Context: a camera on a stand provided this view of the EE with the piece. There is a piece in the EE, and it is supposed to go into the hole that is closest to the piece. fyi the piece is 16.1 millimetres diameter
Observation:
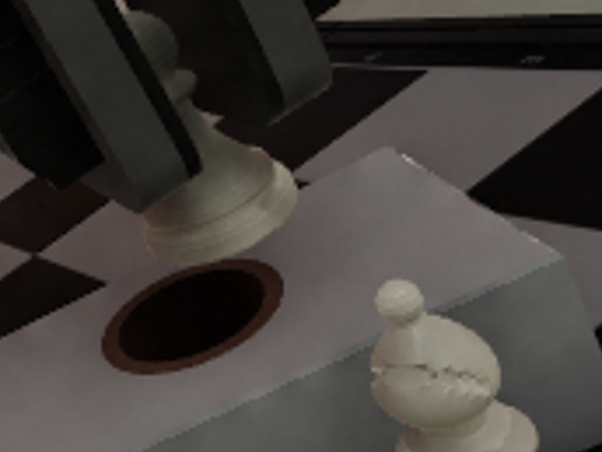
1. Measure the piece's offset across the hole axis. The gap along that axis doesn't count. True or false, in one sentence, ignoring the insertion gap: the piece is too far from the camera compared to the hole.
False, it is not too far from the camera.
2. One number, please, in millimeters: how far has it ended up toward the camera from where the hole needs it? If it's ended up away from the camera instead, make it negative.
+9 mm
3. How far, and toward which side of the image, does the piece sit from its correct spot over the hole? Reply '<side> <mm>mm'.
right 8mm
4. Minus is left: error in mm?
8 mm
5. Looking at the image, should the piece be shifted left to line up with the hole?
Yes
